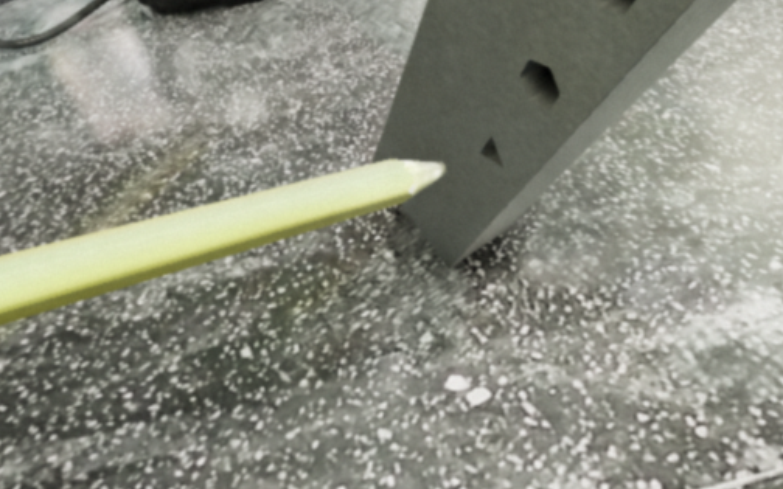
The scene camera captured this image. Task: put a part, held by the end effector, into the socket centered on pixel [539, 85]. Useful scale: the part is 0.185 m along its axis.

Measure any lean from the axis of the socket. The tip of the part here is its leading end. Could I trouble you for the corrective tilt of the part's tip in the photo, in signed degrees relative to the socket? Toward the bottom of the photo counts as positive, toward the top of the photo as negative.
-12°

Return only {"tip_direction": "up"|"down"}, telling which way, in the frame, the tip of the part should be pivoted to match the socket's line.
{"tip_direction": "up"}

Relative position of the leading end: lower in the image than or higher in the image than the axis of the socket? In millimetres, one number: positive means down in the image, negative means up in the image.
4.8

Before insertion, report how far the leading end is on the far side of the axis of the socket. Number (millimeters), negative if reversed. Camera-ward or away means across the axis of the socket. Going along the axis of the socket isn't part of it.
9.3

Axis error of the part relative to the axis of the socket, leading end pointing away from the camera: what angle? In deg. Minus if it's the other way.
10

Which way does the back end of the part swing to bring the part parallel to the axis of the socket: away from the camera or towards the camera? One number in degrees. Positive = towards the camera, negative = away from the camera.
-10

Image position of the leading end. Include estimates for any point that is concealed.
(443, 168)

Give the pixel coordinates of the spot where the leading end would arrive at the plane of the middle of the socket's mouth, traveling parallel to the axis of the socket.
(524, 120)
